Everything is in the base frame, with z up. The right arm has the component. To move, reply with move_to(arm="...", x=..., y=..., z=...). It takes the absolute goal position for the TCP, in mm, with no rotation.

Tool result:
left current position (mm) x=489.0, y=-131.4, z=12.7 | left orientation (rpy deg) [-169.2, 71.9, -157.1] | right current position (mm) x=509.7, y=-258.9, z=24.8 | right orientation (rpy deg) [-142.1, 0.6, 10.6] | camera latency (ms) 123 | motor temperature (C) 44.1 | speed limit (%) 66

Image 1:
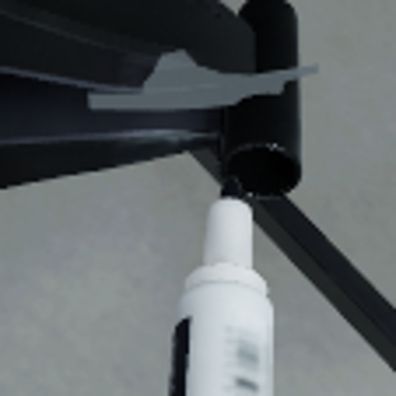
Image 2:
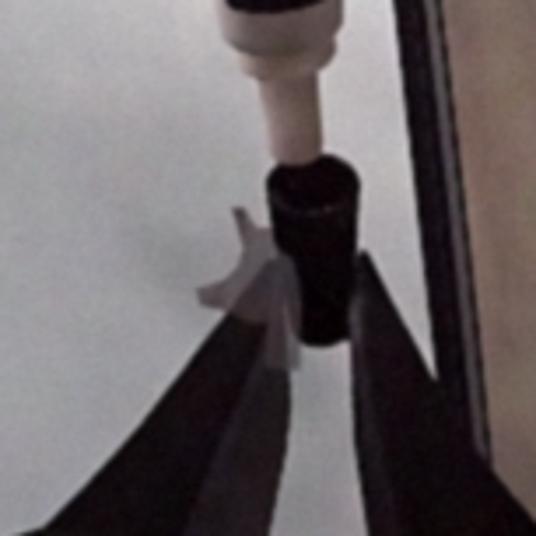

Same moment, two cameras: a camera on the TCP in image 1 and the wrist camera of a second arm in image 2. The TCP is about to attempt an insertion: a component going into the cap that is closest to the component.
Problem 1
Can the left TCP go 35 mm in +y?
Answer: move_to(arm="left", x=489.0, y=-96.4, z=12.7)
